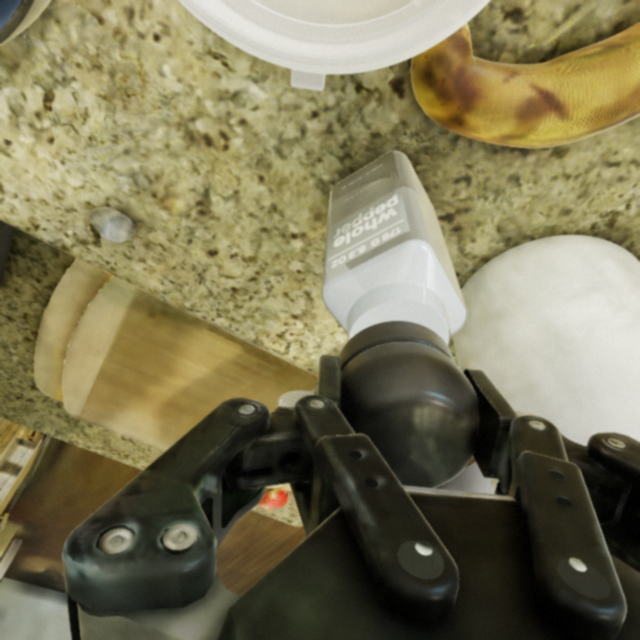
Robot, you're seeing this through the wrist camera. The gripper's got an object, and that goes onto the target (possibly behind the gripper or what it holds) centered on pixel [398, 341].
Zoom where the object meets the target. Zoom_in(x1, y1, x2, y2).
zoom_in(240, 200, 540, 500)
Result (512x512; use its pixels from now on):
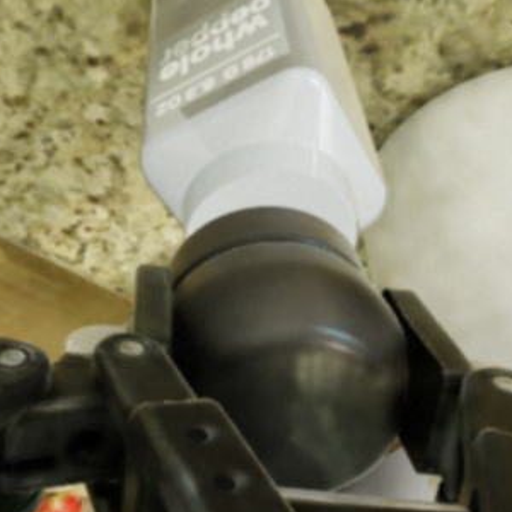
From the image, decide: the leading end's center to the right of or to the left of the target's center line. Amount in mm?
3.3 mm left
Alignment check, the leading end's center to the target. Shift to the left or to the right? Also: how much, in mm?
3.3 mm right
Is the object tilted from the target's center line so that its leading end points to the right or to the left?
left
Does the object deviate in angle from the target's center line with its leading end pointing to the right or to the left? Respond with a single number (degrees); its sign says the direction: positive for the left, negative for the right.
3
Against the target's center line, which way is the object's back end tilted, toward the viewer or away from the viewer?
toward
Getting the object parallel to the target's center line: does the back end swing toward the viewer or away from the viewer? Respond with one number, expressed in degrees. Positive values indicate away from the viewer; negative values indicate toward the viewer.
9
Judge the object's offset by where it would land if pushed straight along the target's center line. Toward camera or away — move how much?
5.7 mm toward the camera.
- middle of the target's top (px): (271, 241)
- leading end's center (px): (262, 292)
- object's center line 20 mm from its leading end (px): (272, 347)
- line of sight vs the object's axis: 36°
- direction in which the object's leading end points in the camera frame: [0.04, -0.49, 0.87]
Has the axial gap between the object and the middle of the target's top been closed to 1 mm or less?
no
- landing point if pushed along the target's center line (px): (259, 259)
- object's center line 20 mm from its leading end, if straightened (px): (269, 358)
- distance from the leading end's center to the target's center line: 6.6 mm
